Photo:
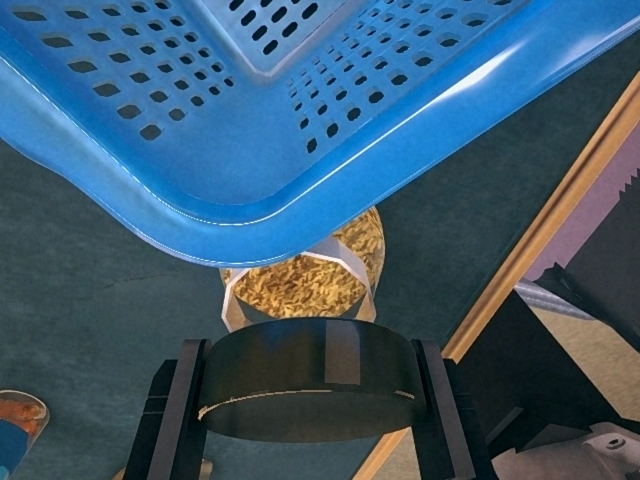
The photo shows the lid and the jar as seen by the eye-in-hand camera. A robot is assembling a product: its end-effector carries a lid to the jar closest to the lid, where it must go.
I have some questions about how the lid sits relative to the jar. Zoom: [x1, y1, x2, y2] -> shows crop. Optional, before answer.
[130, 110, 500, 480]
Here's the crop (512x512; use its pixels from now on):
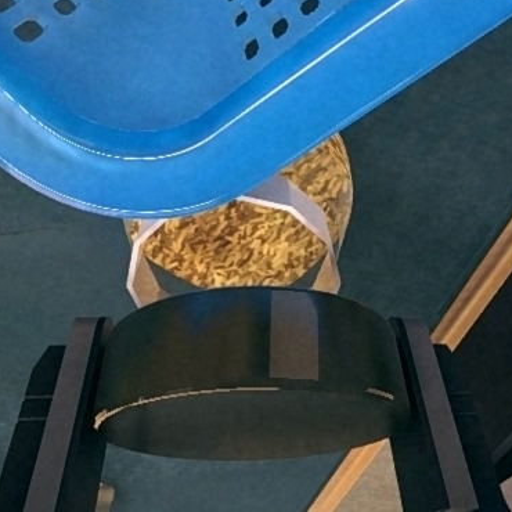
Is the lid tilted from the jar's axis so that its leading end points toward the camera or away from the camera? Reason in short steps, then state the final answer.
If it were straight, the lid would be seen about 50° from end-on
It's seen about 70° from end-on
Its rear end leans 70 - 50 = 20° away from the camera, so its leading end points toward the camera
So: Toward
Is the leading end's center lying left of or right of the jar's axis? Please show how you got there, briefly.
Leading end at (251, 348), jar at (234, 285)
Gap along the axis ≈ 21.6 mm
Pushed straight on, it lands at (251, 283)
Its miss has a component of 17.2 px right
Scale that way ≈ 3.71 px/mm
Offset = 17.2 / 3.71 = 4.6 mm
So: Right
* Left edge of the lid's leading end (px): (110, 350)
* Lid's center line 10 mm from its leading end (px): (252, 394)
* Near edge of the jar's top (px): (235, 194)
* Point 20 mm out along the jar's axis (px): (232, 344)
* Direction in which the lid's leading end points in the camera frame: [-0.03, -0.77, 0.64]
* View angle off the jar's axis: 42°
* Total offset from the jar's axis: 4.7 mm
